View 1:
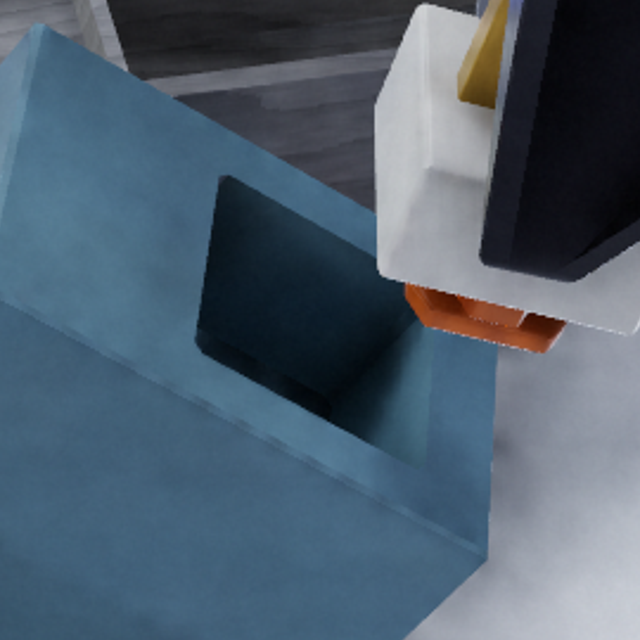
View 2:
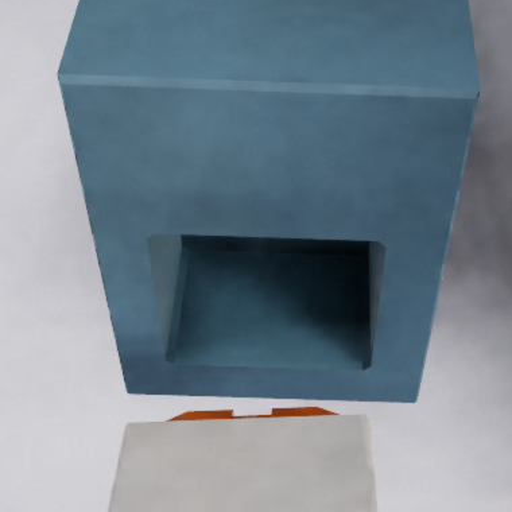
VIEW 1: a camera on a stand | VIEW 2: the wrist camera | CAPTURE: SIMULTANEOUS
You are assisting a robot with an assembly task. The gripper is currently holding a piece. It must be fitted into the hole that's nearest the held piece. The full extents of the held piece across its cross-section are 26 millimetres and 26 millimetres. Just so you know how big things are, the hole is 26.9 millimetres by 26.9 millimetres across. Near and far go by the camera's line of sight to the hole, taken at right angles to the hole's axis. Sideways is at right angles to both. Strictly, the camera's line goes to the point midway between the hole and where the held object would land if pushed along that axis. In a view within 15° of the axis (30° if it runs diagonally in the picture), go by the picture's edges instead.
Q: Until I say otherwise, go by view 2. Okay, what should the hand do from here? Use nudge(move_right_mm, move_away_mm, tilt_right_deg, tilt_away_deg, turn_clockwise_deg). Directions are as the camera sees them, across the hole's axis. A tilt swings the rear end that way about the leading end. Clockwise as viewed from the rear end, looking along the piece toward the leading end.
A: nudge(0.1, -8.5, -1, 17, 4)
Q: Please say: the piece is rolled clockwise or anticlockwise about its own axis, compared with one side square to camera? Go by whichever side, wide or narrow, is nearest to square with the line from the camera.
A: Anticlockwise
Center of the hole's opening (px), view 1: (320, 319)
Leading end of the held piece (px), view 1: (478, 270)
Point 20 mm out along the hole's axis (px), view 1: (437, 196)
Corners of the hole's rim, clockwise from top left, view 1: (220, 169), (437, 292), (424, 473), (193, 348)
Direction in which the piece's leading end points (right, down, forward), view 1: [-0.35, 0.75, 0.57]
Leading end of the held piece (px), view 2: (257, 455)
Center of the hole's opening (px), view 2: (267, 307)
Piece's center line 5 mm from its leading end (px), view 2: (255, 488)
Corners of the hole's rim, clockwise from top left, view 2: (145, 233), (387, 241), (370, 370), (165, 364)
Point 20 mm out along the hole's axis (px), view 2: (257, 460)
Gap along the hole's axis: 15 mm
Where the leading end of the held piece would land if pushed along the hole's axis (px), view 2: (264, 346)
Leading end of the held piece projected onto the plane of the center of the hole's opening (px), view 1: (390, 361)
